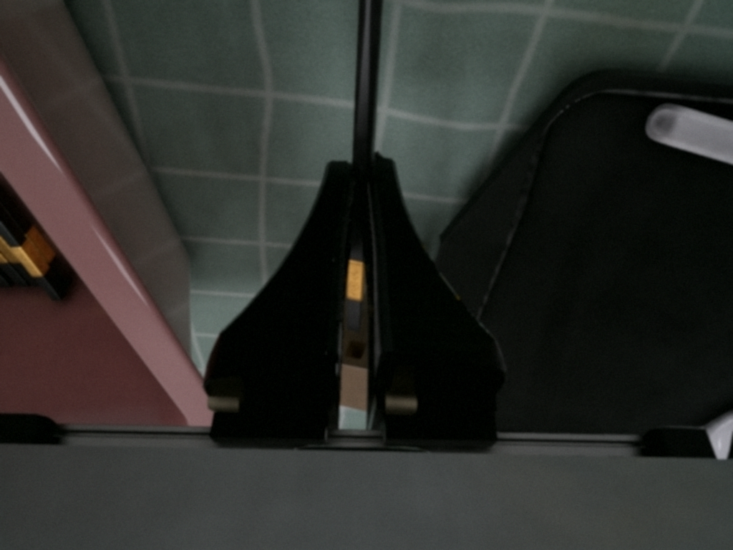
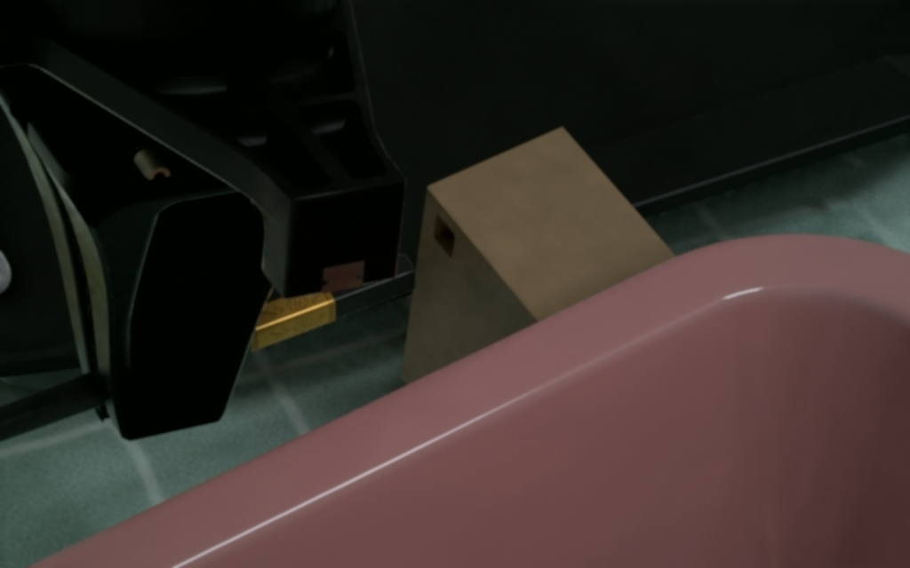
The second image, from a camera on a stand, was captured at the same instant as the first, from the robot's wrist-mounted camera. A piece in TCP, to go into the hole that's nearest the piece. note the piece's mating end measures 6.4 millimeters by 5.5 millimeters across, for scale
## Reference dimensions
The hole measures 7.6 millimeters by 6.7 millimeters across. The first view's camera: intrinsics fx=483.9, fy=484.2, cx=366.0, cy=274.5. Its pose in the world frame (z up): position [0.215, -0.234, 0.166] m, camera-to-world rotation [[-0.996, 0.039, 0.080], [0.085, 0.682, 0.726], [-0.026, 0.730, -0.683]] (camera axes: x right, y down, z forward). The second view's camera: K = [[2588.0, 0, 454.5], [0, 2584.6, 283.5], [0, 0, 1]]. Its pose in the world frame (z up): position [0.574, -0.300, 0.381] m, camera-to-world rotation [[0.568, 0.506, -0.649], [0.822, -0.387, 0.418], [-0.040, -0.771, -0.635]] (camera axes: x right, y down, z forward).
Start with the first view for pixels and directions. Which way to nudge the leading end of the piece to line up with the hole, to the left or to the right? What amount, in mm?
1.2 mm left
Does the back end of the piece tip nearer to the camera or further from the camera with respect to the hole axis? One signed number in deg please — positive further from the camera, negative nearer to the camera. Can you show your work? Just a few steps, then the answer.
If it were straight, the piece would be seen about 38° from end-on
It's seen about 39° from end-on
Its back end leans 39 - 38 = 1° further from the camera, so its leading end points nearer to the camera
So: 1
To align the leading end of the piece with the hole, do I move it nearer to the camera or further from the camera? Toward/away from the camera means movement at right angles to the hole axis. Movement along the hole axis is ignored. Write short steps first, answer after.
The first view: leading end at (354, 325), hole at (355, 349)
The second view: leading end at (410, 270), hole at (444, 236)
Let g be the gap along the axis, d the offset away from the first view's camera, and s the offset to the right in the first view
s ≈ 1.2 mm
In the first view it looks 8.7 mm out along the axis: 0.57 g + 0.82 d = 8.7
In the second view it looks 8.9 mm out along the axis: 0.91 g + 0.23 d + 0.35 s = 8.9
Solving: g = 8.1 mm, d = 5.0 mm
So: nearer
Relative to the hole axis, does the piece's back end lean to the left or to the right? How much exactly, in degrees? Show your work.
Leading end at (354, 325)
50 mm back along its center line: (360, 220)
If it were straight, that would be at (339, 223)
The difference has a component of 21.2 px to the right
At about 3.36 px/mm, that's 21.2 / 3.36 = 6.3 mm
Its back end leans asin(6.3 / 50) = 7° that way, so its leading end points to the left
So: 7 deg right
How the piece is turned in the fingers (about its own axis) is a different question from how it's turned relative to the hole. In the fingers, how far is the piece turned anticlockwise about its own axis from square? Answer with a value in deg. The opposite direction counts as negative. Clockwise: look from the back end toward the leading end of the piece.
-14
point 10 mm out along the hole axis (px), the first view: (352, 333)
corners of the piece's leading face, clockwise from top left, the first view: (350, 317), (364, 320), (359, 333), (345, 330)
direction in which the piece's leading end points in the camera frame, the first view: [-0.05, 0.70, 0.71]
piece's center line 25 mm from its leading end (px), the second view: (296, 313)
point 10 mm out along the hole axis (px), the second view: (402, 255)
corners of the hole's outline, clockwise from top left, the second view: (436, 212), (455, 235), (451, 259), (433, 236)
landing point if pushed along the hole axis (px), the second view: (444, 255)
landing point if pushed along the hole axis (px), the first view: (356, 338)
